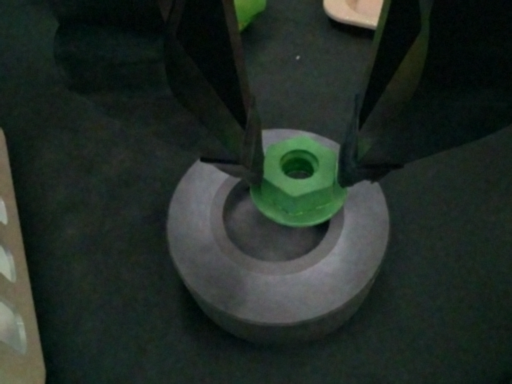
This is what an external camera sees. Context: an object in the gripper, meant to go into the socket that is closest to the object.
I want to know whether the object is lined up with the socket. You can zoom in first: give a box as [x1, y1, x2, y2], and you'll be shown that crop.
[170, 70, 400, 300]
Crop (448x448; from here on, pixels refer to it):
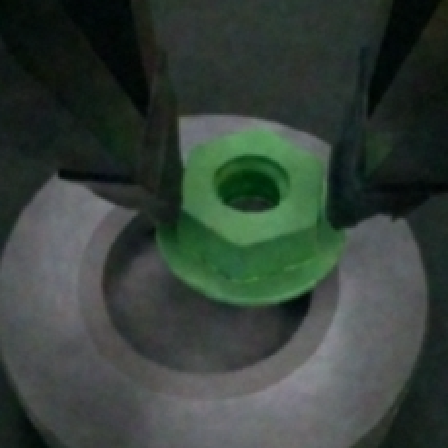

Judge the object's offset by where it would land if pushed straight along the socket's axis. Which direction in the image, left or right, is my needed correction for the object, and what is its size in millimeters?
Left, 8 mm

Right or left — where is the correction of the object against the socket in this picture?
Left

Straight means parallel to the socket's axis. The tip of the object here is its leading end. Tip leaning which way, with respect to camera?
Toward the camera.

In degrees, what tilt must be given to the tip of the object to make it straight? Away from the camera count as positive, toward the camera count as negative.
+4°

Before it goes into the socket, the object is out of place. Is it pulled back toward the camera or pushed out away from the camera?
Pushed out

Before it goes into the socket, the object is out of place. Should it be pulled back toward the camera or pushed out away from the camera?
Pulled back

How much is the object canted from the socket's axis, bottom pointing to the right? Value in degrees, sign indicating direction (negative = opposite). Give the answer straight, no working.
-1

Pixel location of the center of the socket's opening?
[206, 275]

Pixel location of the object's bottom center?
[249, 227]

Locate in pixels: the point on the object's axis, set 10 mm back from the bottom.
[251, 192]

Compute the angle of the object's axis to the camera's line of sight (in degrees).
37

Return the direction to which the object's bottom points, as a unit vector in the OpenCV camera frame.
[0.06, 0.60, 0.80]

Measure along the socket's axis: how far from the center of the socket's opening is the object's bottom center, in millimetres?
2 mm

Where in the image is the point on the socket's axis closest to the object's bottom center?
[206, 270]

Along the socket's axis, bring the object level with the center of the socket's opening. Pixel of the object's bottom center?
[249, 233]

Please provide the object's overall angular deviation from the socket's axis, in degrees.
4
